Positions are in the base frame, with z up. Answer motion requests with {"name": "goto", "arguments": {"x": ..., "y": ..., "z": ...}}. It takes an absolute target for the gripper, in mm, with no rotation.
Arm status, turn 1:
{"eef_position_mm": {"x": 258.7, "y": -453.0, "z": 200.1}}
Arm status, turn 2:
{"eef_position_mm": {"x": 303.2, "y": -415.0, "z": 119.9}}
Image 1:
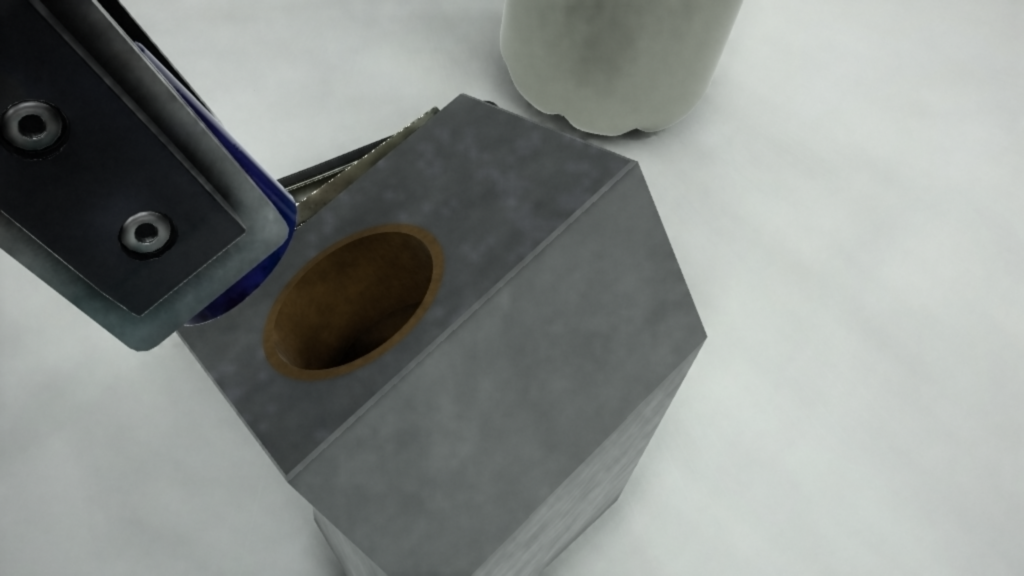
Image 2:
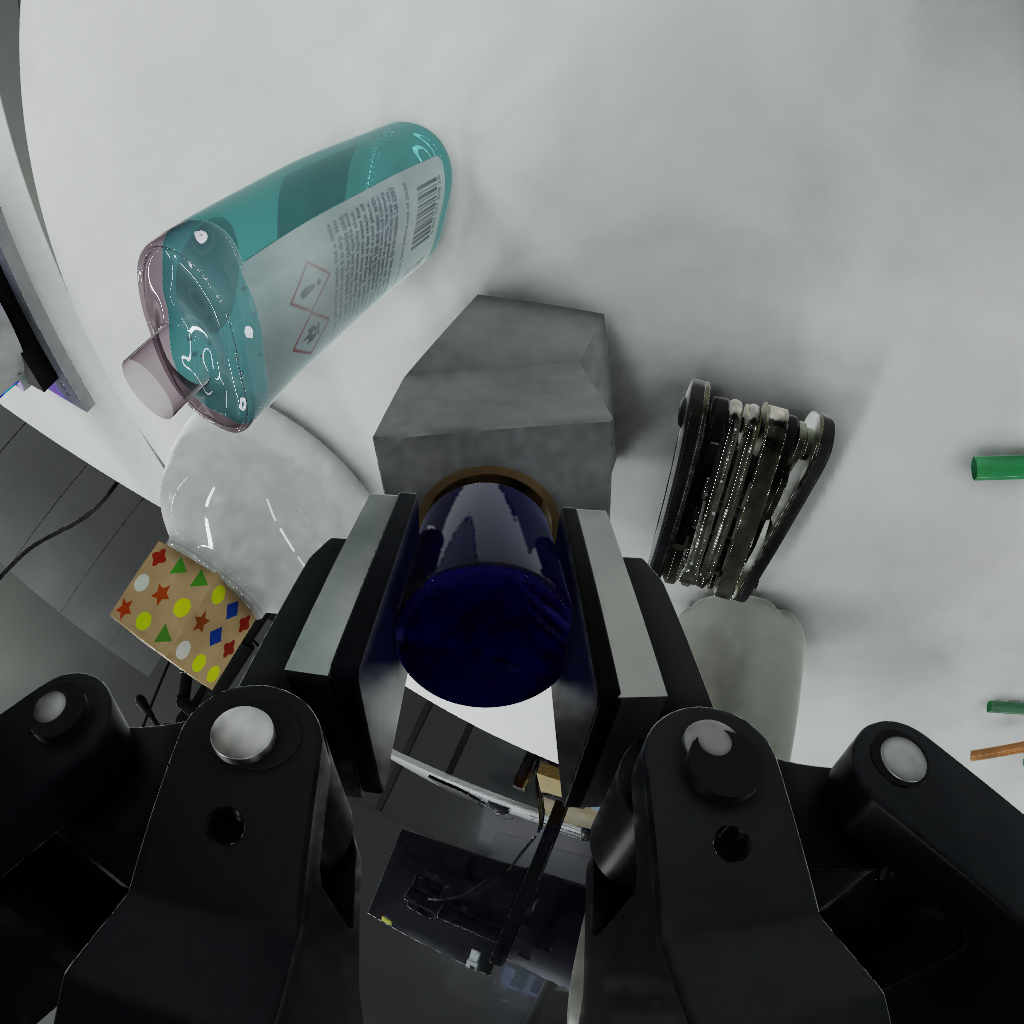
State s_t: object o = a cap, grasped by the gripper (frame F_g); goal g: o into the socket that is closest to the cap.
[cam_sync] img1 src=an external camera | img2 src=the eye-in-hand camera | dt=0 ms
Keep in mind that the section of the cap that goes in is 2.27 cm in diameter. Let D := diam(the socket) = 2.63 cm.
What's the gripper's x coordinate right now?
303.2

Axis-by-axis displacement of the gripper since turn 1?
{"x": 44.5, "y": 38.0, "z": -80.2}

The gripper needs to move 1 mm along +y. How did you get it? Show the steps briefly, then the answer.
Now at {"x": 303.2, "y": -415.0, "z": 119.9}
Move by {"x": 0.0, "y": 1.0, "z": 0.0}
x: 303.2 + 0.0 = 303.2
y: -415.0 + 1.0 = -414.0
z: 119.9 + 0.0 = 119.9
So: {"name": "goto", "arguments": {"x": 303.2, "y": -414.0, "z": 119.9}}
